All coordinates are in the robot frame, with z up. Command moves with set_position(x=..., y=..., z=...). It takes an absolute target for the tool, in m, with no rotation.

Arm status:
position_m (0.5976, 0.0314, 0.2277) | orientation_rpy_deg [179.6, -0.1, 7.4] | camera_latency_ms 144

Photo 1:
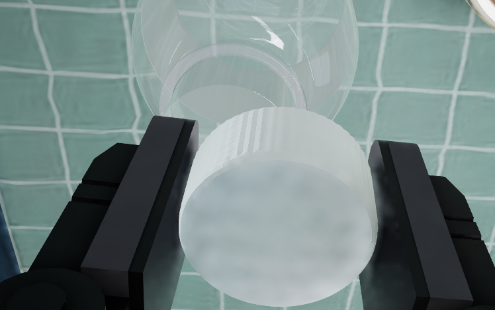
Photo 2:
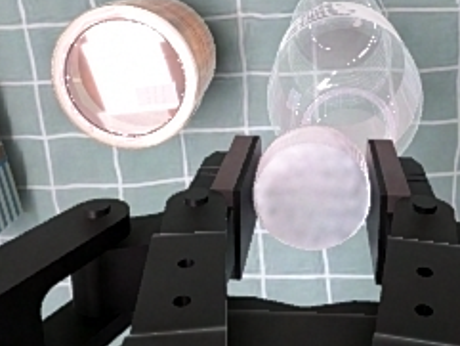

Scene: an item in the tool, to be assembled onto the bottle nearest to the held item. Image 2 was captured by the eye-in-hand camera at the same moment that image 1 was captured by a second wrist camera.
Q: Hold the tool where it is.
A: set_position(x=0.5976, y=0.0314, z=0.2277)
